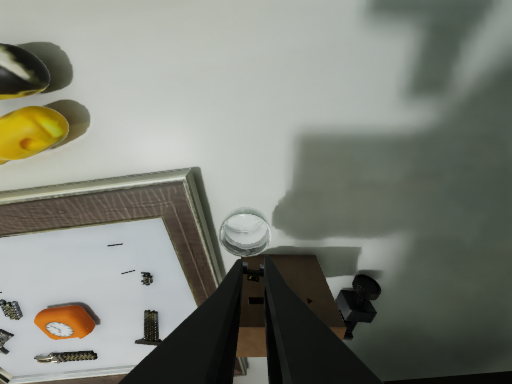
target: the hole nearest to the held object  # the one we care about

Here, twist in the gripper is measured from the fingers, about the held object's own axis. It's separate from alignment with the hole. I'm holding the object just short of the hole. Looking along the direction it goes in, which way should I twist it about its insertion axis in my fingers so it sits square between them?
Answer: Counterclockwise
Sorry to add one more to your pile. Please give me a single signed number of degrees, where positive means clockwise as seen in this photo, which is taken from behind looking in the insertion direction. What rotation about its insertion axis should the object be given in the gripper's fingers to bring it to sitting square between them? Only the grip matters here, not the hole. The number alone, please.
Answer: -9
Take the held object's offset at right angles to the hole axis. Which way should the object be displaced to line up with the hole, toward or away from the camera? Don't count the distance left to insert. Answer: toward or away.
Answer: away
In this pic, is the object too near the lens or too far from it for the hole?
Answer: Too near
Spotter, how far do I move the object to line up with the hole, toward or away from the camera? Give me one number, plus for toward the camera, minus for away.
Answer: -1.8 mm
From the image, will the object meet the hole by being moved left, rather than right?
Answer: No
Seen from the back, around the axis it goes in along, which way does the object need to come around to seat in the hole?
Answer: Counterclockwise
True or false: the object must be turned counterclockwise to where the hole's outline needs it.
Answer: True
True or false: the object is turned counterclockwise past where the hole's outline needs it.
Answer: False
